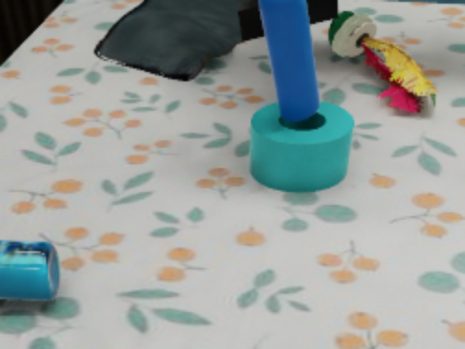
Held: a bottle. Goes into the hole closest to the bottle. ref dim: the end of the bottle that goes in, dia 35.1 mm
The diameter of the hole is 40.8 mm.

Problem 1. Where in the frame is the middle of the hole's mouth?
(302, 120)
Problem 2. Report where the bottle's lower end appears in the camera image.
(300, 110)
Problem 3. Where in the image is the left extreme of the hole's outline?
(278, 119)
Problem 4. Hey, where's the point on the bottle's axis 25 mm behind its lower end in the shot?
(295, 81)
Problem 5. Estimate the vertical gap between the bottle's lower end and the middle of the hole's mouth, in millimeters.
7
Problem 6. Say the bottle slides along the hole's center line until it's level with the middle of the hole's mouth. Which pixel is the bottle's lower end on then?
(299, 119)
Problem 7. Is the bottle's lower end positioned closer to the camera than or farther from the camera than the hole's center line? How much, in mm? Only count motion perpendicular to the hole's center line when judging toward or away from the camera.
Hard to tell from this view: probably between 7 mm closer and 9 mm farther. I'd look again from closer, or from another side.
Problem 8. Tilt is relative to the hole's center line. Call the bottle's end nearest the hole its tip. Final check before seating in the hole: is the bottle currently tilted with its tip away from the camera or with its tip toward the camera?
It is tilted with its tip 10° away from the camera.
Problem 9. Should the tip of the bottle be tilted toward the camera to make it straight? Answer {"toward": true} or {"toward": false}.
{"toward": true}
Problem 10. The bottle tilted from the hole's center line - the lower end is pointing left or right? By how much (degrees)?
14 degrees right
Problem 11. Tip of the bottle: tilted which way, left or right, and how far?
14° to the right
